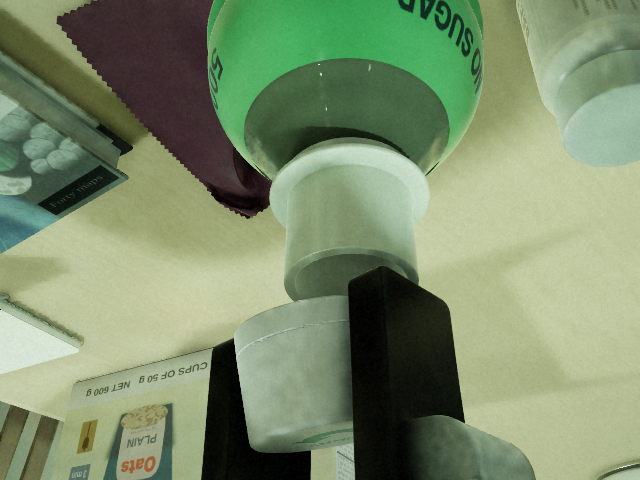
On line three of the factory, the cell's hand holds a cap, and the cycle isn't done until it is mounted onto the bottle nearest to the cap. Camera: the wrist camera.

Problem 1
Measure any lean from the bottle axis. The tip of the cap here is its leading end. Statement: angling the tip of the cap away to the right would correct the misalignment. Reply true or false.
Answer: true
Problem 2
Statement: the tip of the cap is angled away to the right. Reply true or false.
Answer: false
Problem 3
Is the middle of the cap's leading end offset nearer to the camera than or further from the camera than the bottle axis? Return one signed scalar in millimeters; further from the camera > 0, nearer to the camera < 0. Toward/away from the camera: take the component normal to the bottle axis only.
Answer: 5.5
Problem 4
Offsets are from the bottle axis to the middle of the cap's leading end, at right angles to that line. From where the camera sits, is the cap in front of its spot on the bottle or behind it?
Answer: behind
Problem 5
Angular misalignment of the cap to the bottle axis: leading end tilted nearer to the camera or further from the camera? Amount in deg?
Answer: 11 degrees nearer
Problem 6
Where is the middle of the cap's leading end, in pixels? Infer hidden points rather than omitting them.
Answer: [315, 324]
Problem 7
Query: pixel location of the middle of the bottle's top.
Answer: [351, 286]
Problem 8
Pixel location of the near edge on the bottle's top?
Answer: [352, 247]
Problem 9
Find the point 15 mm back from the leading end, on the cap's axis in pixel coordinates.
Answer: [328, 403]
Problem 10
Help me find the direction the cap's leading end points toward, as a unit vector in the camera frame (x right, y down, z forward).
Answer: [-0.16, -0.90, 0.42]
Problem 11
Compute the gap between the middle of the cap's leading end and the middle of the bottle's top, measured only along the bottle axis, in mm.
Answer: 5.1
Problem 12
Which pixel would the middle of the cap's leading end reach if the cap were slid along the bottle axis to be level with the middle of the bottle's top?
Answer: [315, 301]
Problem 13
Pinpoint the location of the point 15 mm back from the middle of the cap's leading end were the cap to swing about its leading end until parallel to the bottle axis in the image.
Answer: [314, 400]
